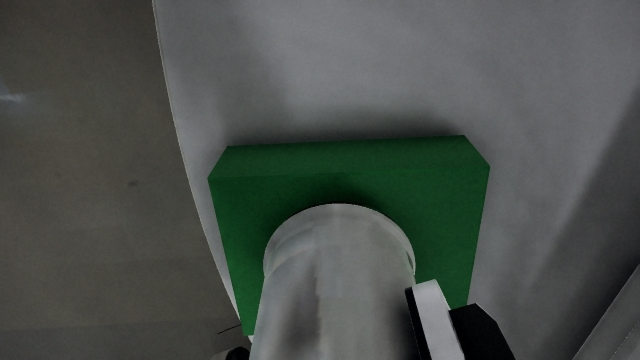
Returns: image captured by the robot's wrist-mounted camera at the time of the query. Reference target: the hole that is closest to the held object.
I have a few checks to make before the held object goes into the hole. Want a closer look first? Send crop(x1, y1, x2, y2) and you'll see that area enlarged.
crop(160, 10, 510, 360)
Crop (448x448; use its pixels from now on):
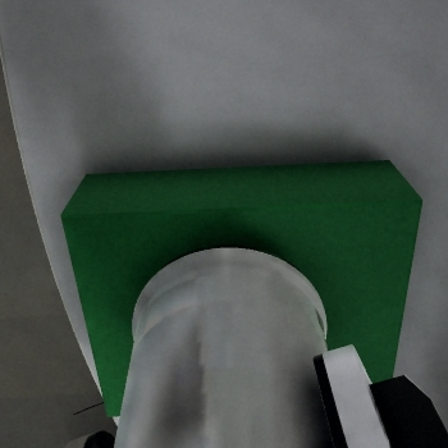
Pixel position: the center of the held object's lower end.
(228, 325)
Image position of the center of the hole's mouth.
(228, 322)
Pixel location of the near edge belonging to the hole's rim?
(226, 244)
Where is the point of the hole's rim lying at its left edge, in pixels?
(138, 323)
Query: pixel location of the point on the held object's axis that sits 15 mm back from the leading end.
(229, 375)
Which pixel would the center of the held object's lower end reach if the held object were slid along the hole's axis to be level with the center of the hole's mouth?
(228, 302)
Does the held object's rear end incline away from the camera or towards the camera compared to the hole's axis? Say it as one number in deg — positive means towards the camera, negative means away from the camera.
-1
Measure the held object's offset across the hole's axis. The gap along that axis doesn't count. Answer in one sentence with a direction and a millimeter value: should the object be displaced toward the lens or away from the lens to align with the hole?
It should be displaced 6.2 mm away from the lens.
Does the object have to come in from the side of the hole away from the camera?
No
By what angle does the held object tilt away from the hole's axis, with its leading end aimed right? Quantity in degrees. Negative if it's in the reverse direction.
0
